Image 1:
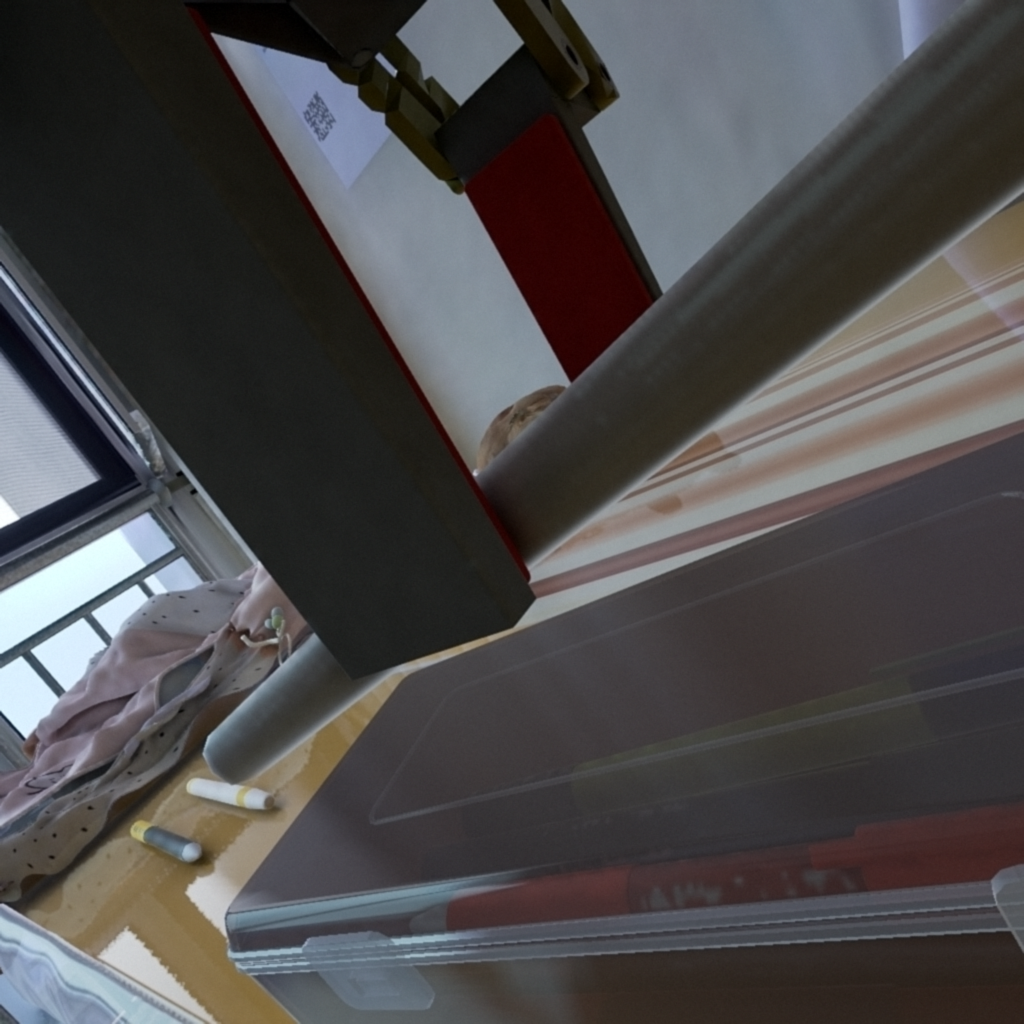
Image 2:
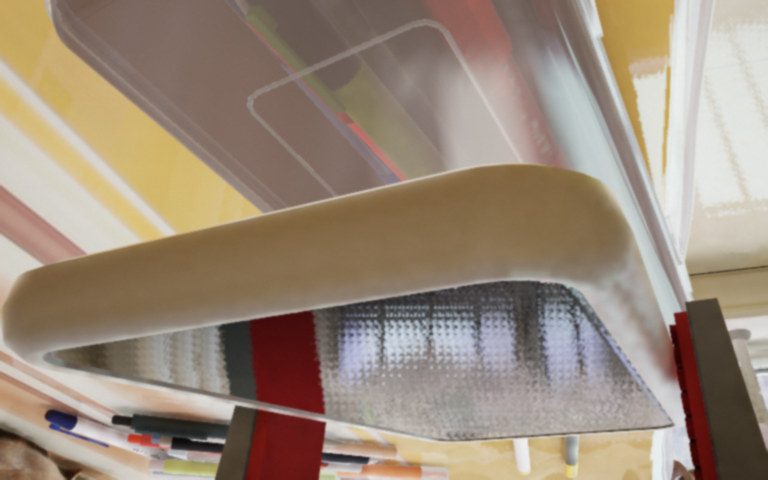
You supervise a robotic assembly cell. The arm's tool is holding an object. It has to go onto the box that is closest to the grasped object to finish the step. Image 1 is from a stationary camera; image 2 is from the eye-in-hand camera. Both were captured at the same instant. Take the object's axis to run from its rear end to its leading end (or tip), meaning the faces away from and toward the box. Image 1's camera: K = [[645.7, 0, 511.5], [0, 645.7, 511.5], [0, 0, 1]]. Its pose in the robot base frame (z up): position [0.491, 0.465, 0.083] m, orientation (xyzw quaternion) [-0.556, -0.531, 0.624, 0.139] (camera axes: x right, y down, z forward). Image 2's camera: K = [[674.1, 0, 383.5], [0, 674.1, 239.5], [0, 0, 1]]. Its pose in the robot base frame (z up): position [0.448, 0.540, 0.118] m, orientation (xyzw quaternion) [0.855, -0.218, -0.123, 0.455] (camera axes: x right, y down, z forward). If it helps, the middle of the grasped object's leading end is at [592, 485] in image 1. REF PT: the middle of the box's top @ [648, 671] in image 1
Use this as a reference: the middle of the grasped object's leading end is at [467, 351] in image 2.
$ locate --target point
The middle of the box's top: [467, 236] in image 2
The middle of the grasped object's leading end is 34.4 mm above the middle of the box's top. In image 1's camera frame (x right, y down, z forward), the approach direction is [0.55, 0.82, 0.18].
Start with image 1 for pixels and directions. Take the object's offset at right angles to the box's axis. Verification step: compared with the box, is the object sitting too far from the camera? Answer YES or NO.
NO

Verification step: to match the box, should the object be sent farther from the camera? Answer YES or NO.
YES

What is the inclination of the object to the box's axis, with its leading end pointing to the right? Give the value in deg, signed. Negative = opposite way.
9

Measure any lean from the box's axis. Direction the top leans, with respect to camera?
Away from the camera.

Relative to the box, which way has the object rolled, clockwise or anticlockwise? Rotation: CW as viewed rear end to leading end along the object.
Clockwise

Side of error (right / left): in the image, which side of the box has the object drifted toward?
Right

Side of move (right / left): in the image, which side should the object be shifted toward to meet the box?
Left
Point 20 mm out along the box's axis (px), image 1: [587, 578]
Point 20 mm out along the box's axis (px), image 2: [472, 312]
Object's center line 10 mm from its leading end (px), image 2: [470, 403]
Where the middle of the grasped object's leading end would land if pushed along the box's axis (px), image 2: [458, 209]
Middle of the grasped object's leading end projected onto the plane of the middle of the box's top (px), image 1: [705, 662]

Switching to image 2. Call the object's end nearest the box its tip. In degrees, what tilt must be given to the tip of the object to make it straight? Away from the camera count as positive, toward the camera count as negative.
+12°

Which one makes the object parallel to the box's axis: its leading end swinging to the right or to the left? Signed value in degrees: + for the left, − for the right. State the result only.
0
